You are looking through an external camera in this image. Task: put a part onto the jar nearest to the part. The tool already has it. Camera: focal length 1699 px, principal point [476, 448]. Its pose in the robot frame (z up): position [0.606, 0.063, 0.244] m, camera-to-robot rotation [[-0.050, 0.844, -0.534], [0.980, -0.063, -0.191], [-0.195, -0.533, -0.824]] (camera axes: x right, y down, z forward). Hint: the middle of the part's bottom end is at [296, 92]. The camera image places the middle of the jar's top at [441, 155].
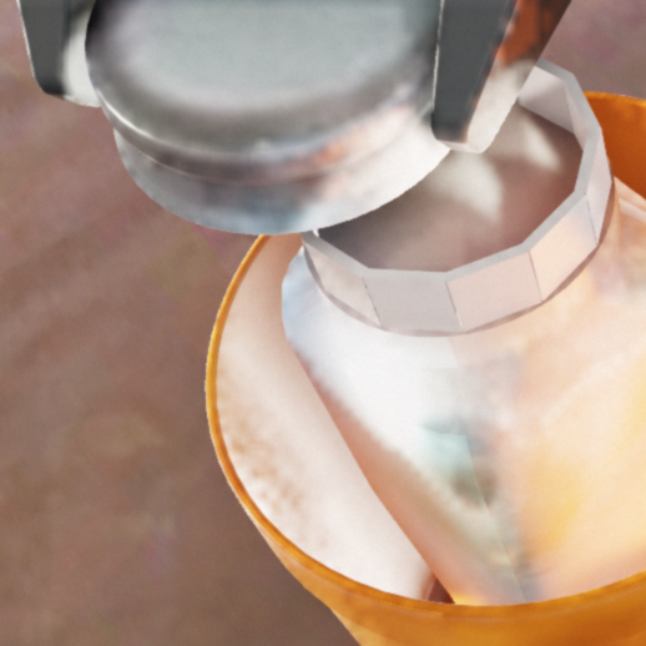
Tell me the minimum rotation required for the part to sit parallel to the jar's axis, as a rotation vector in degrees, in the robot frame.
[4, 0, 0]

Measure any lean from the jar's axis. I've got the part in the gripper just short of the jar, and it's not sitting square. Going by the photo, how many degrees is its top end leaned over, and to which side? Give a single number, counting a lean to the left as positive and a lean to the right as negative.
-4°

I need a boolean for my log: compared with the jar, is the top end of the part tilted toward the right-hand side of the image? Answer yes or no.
yes

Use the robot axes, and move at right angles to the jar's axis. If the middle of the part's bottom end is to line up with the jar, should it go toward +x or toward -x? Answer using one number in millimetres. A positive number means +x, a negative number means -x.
8

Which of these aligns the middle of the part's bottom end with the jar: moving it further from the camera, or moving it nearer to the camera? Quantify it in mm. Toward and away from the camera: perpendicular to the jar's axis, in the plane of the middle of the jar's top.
13 mm nearer

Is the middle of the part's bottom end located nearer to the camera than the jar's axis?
no

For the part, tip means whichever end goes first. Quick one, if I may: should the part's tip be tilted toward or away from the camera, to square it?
Toward

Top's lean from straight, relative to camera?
2° toward the camera.

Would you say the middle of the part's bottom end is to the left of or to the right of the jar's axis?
left

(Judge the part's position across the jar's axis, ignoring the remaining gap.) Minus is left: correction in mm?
13 mm
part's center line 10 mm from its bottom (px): [276, 27]
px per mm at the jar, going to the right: 9.0
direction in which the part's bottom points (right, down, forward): [0.13, 0.53, 0.84]
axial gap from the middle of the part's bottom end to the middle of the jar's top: 4 mm
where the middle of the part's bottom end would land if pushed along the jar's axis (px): [306, 118]
